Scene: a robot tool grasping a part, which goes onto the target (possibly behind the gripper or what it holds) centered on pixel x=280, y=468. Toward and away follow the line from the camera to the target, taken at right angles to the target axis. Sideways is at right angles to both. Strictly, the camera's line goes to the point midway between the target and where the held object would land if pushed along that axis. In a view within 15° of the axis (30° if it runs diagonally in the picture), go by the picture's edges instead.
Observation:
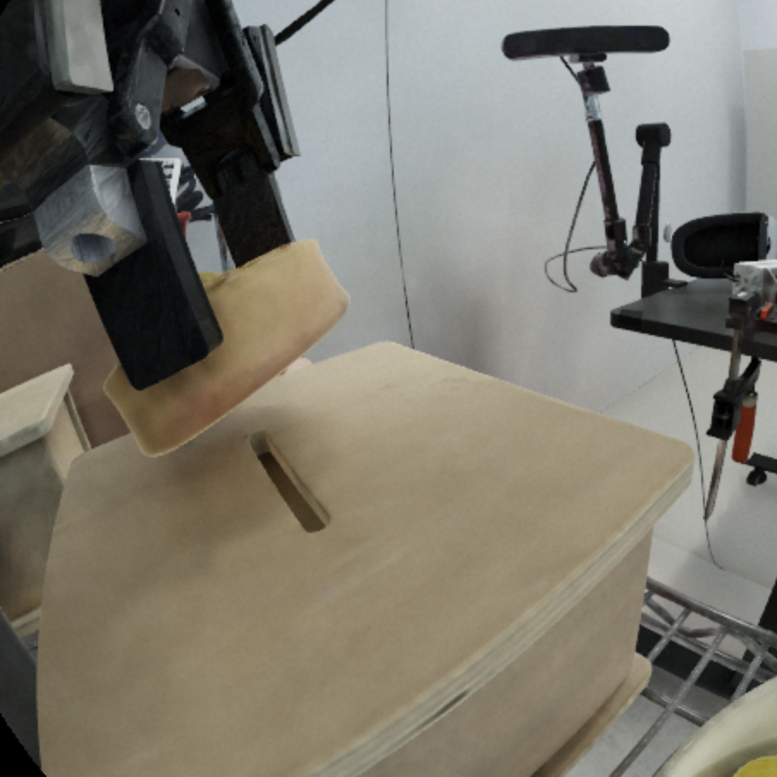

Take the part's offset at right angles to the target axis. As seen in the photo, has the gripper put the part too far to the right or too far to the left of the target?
It has put it too far to the left.

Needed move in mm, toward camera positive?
18.1 mm

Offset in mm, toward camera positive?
-18.1 mm

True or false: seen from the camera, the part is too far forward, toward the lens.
False

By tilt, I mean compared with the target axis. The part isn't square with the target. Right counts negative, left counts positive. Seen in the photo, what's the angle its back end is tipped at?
19°

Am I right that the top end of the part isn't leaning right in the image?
Yes

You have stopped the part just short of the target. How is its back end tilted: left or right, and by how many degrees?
Left, 19°
